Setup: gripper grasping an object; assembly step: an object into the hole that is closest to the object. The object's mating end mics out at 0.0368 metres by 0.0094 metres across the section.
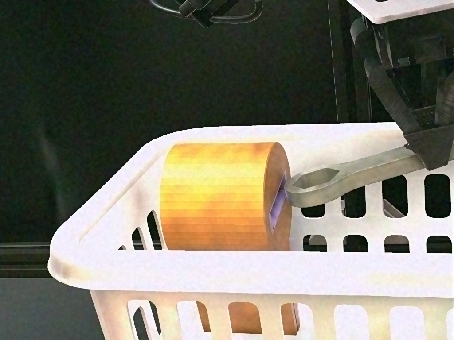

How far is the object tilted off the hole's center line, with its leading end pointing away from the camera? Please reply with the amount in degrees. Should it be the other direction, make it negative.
-8
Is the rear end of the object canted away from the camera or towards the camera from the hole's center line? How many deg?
away, 8°
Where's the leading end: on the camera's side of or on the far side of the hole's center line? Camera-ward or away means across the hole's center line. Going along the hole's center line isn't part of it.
far side
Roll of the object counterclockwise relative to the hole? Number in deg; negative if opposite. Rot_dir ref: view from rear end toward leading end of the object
-11
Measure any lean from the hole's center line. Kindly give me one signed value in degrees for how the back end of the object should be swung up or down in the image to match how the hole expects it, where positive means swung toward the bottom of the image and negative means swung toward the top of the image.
+16°
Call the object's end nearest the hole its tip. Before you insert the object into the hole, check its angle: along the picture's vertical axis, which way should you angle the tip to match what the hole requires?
Up
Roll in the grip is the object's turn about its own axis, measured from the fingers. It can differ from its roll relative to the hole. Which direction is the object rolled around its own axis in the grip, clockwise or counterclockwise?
clockwise
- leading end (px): x=286, y=194
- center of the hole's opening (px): x=278, y=201
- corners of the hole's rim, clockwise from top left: x=284, y=174, x=287, y=190, x=273, y=229, x=270, y=212
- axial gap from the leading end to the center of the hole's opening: 0.21 cm
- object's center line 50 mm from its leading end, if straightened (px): x=375, y=194
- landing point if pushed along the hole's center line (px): x=282, y=194
